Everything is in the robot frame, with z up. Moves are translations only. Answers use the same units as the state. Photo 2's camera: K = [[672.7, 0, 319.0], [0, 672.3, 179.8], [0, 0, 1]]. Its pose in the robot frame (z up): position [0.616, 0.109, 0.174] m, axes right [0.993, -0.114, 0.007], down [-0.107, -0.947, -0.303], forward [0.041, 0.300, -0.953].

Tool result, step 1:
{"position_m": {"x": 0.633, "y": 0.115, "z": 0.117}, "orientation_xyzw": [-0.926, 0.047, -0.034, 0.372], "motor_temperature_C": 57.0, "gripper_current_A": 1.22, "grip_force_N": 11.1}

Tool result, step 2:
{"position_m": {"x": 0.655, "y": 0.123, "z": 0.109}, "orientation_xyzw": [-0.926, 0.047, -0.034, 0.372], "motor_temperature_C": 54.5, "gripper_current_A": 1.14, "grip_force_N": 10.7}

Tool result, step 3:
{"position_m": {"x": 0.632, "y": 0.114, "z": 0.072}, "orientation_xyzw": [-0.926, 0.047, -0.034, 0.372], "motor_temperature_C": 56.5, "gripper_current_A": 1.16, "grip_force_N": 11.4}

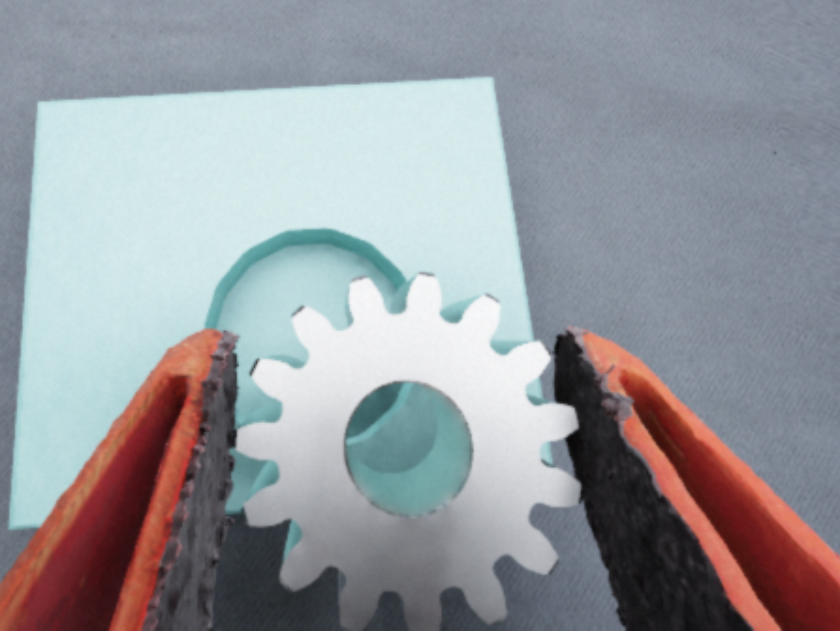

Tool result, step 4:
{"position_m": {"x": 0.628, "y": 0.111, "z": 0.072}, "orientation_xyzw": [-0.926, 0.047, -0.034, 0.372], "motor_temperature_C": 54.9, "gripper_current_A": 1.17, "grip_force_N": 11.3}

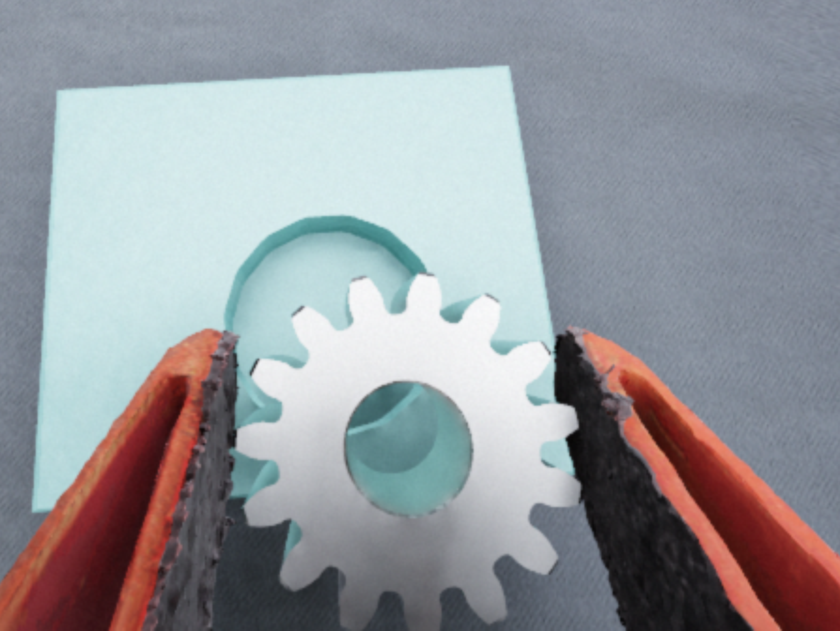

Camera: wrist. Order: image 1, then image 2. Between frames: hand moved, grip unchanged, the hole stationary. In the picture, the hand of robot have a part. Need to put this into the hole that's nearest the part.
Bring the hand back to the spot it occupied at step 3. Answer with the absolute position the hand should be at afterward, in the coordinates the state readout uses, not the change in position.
{"x": 0.632, "y": 0.114, "z": 0.072}

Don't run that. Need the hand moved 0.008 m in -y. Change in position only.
{"x": 0.000, "y": -0.008, "z": 0.000}
